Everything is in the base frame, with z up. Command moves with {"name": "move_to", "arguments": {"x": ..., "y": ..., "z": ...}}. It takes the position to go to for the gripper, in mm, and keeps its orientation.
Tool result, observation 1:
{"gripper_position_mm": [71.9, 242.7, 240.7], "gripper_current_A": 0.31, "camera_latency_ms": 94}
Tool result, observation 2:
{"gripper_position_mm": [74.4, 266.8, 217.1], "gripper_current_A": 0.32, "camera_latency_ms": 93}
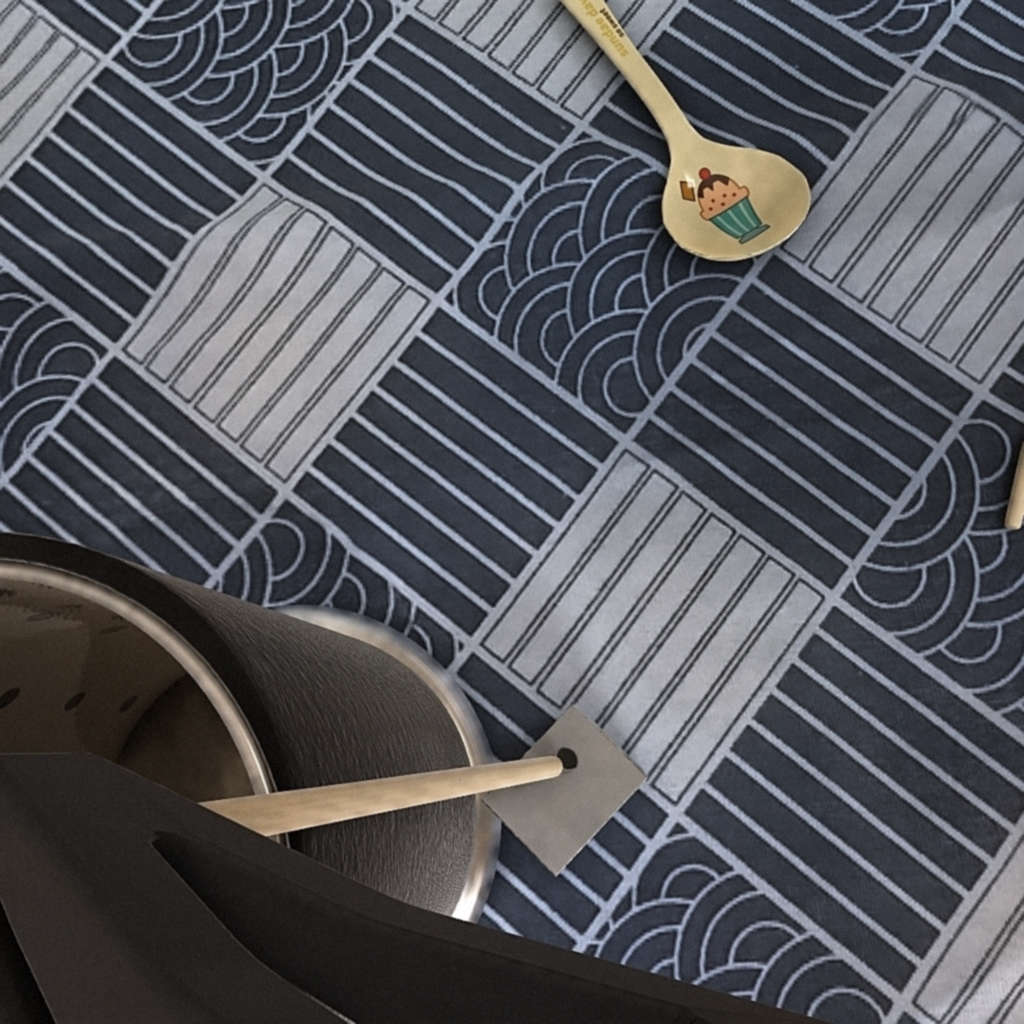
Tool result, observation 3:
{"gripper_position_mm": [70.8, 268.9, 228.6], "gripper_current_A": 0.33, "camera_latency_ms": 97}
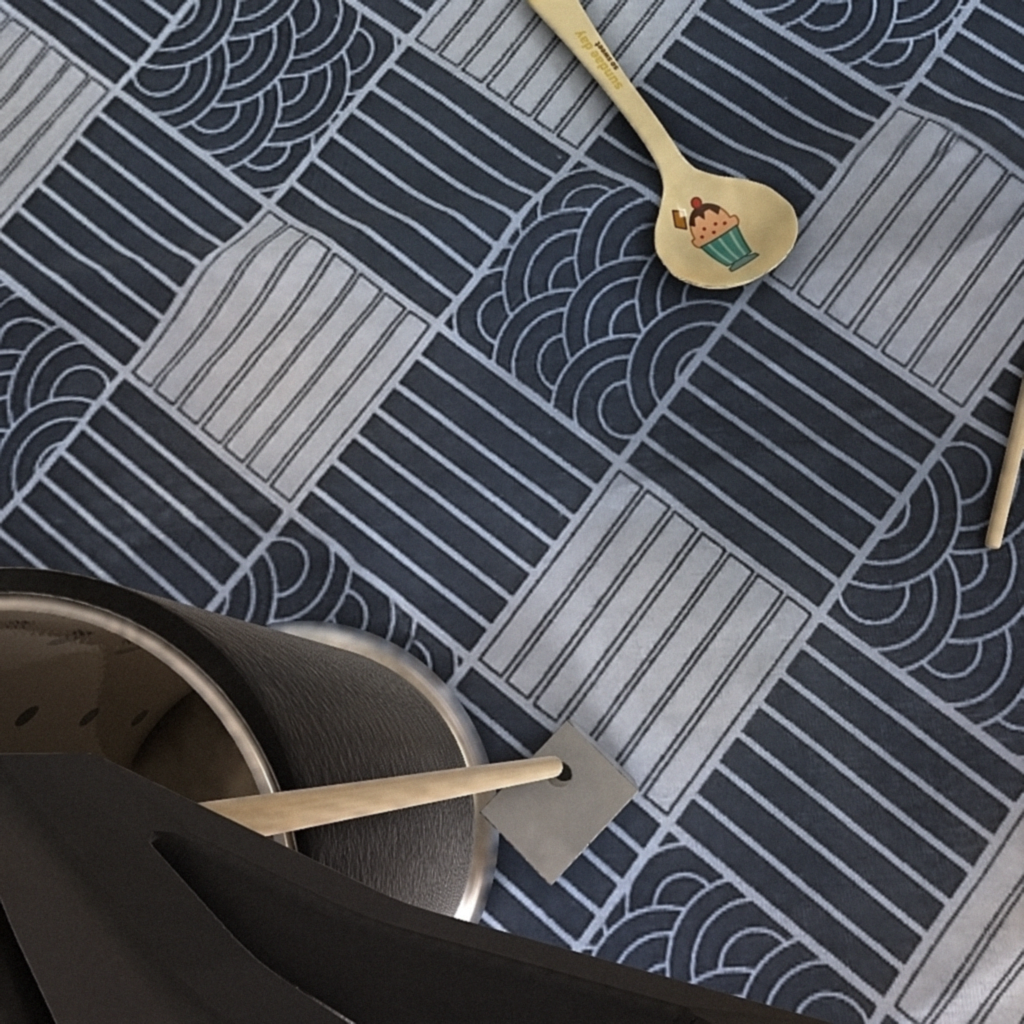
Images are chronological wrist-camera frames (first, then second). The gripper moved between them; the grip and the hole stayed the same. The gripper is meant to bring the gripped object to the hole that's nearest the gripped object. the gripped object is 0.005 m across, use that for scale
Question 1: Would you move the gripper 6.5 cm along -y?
{"name": "move_to", "arguments": {"x": 70.8, "y": 203.9, "z": 228.6}}

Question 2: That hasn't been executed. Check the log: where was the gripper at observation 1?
[71.9, 242.7, 240.7]
